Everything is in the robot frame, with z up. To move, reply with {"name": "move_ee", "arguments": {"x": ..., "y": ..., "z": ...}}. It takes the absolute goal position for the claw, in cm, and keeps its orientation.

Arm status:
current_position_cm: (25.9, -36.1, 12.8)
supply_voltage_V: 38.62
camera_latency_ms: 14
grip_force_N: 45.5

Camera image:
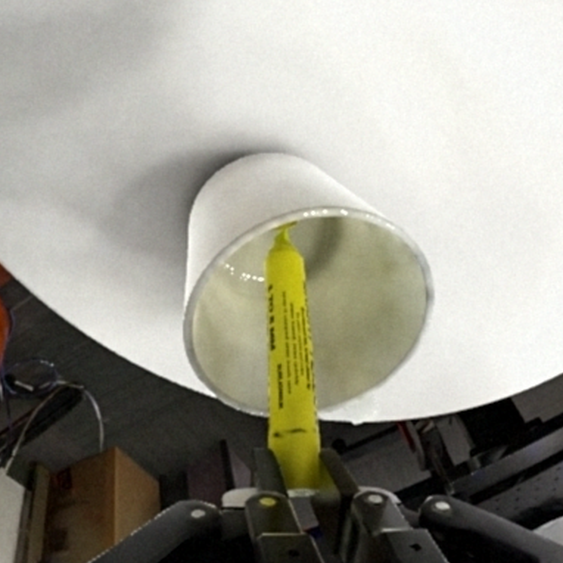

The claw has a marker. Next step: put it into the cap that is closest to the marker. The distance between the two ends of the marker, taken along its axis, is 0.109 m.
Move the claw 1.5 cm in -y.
{"name": "move_ee", "arguments": {"x": 25.9, "y": -37.6, "z": 12.8}}
